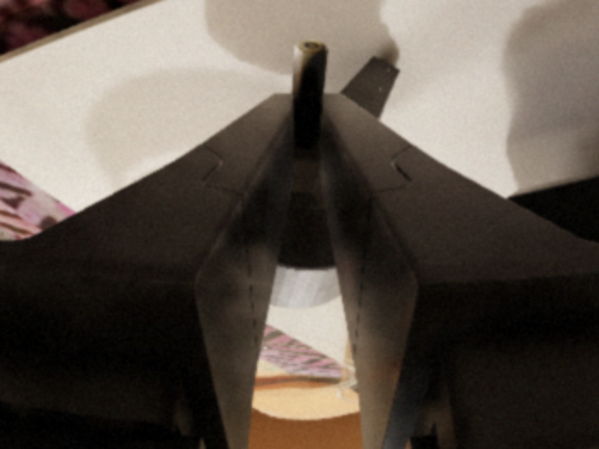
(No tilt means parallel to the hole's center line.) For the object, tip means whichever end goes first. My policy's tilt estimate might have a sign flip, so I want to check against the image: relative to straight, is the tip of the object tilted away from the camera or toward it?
The tip is tilted toward the camera.
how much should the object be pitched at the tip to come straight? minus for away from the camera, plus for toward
-20°
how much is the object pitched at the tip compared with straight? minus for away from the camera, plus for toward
+20°
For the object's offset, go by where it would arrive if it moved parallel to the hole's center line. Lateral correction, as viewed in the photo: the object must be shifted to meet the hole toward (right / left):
Right
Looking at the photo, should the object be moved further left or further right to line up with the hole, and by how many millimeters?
Further right, 2.7 mm
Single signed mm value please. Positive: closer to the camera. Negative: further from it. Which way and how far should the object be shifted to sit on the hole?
5.8
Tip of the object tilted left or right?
Right
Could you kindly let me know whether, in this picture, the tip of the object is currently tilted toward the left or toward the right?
The tip is tilted toward the right.
